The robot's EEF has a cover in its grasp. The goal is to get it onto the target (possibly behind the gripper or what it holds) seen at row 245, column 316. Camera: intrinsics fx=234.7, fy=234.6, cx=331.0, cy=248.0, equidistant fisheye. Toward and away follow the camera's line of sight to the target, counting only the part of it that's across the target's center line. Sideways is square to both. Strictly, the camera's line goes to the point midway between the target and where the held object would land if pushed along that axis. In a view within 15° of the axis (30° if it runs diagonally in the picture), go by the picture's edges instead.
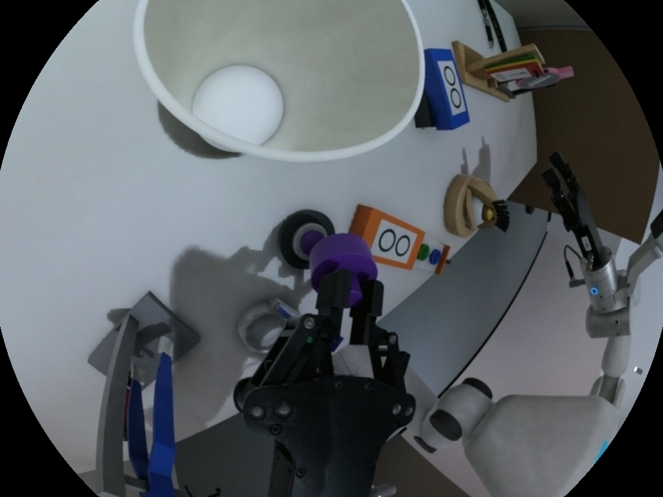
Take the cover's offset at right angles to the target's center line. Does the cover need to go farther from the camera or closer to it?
Farther from the camera, by 2 mm.
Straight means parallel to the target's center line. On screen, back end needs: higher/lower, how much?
Higher, 30°
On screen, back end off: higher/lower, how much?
Lower, 30°
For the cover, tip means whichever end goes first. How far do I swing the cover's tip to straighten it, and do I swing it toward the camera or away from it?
7°, toward the camera
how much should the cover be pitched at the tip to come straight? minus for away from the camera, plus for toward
+7°
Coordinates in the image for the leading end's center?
[340, 258]
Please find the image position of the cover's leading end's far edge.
[359, 271]
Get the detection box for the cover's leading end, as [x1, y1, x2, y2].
[309, 232, 370, 279]
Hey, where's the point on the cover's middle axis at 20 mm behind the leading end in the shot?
[345, 281]
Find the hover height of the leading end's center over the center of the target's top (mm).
33
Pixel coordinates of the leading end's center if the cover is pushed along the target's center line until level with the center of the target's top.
[315, 242]
